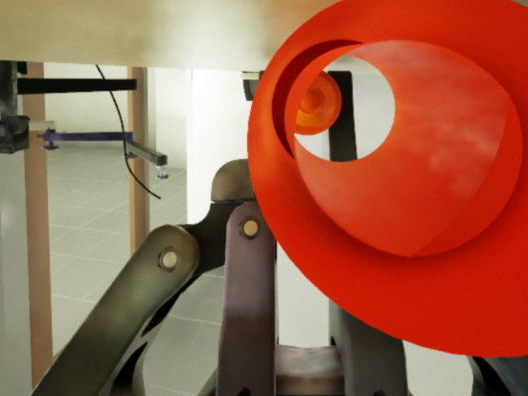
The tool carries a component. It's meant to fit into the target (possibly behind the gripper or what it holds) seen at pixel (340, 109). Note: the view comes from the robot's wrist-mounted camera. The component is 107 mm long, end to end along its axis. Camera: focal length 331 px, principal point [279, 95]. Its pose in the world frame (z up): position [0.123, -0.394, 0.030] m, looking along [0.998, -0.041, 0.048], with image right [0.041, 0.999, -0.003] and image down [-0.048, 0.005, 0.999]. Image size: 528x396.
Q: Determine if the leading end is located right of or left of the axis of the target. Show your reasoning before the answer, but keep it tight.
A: Leading end at [311, 99], target at [340, 109]
Gap along the axis ≈ 25.0 mm
Pushed straight in, it lands at [322, 110]
Its miss has a component of 18.4 px left
Scale that way ≈ 8.75 px/mm
Offset = 18.4 / 8.75 = 2.1 mm
Final answer: left
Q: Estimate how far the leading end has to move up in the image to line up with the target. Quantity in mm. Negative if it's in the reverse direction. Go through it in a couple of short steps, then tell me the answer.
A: Leading end at [311, 99], target at [340, 109]
Gap along the axis ≈ 25.0 mm
Pushed straight in, it lands at [322, 110]
Its miss has a component of 1.2 px down in the image
Scale that way ≈ 8.68 px/mm
Offset = 1.2 / 8.68 = 0.1 mm
Final answer: 0.1
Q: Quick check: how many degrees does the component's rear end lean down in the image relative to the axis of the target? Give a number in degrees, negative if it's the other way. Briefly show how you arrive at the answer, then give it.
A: Leading end at [311, 99]
50 mm back along its center line: [302, 102]
If it were straight, that would be at [304, 91]
The difference has a component of 10.6 px down in the image
At about 2.93 px/mm, that's 10.6 / 2.93 = 3.6 mm
Its rear end leans asin(3.6 / 50) = 4° that way, so its leading end points up in the image
Final answer: 4
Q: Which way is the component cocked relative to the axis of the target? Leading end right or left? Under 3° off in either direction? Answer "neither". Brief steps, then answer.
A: Leading end at [311, 99]
50 mm back along its center line: [302, 102]
If it were straight, that would be at [304, 91]
The difference has a component of 2.0 px left
At about 2.94 px/mm, that's 2.0 / 2.94 = 0.7 mm
Its rear end leans asin(0.7 / 50) = 1° that way, so its leading end points right
Final answer: neither
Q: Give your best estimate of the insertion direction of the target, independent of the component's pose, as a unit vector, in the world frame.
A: [-1.00, -0.01, -0.01]
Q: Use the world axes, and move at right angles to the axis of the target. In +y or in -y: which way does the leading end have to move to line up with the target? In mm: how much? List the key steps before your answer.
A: Move right ≈ 2.1 mm, along [-0.01, 1.00, 0.00]
Move down in the image ≈ -0.1 mm, along [-0.01, 0.00, 1.00]
y: 2.1 × 1.0 + -0.1 × 0.0 = 2.1 mm
Final answer: +y, 2.1 mm
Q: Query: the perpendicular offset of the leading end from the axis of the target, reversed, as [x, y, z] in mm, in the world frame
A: [0.0, 2.1, -0.1]
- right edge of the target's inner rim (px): [394, 109]
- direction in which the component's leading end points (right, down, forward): [-0.03, -0.03, -1.00]
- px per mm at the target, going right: 8.8
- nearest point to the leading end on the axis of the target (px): [322, 98]
